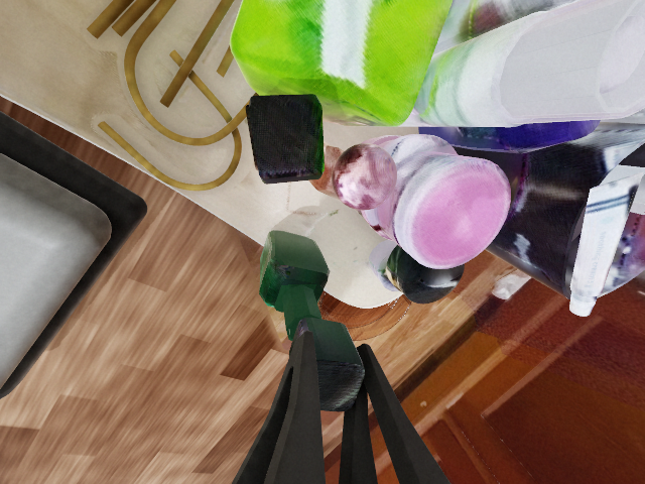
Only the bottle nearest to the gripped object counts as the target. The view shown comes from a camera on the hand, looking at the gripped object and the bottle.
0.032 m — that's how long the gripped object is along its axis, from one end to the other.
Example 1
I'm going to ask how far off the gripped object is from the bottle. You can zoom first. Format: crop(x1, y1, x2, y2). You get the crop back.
crop(270, 300, 400, 430)
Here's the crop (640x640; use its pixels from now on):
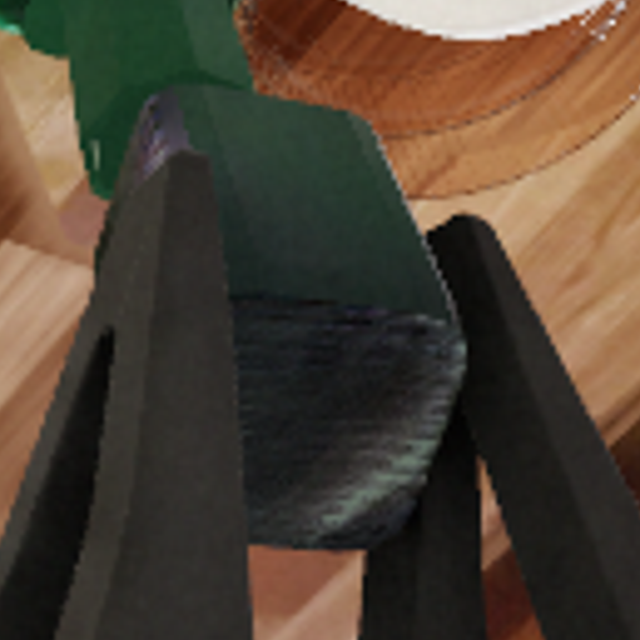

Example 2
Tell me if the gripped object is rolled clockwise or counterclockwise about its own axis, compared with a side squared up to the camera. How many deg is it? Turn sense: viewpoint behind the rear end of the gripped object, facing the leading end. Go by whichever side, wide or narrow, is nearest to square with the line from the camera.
clockwise, 31.5°

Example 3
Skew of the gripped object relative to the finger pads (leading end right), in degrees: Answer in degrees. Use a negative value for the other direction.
2.2

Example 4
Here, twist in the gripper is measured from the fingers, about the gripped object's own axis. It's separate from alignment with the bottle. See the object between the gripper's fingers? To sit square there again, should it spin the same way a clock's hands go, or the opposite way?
It should spin the same way as a clock's hands, by 4.7°.

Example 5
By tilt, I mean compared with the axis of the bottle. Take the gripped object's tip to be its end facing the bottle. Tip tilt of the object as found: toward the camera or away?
As found, the tip is tilted 13.1° away from the camera.

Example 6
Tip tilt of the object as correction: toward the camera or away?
As correction, the tip should be tilted 13.1° toward the camera.

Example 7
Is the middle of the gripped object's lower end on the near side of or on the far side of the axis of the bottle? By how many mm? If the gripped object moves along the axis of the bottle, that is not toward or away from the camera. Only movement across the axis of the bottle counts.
far side, 2.6 mm
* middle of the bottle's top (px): (174, 144)
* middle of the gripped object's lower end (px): (238, 206)
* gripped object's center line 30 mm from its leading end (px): (296, 409)
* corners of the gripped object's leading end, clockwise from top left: (149, 73), (392, 118), (318, 328), (80, 296)
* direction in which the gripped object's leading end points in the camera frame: [-0.20, -0.22, 0.96]
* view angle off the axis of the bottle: 46.9°
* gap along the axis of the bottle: 9.4 mm
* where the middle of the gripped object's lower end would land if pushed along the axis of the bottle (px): (222, 146)
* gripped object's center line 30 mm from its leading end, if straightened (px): (305, 461)
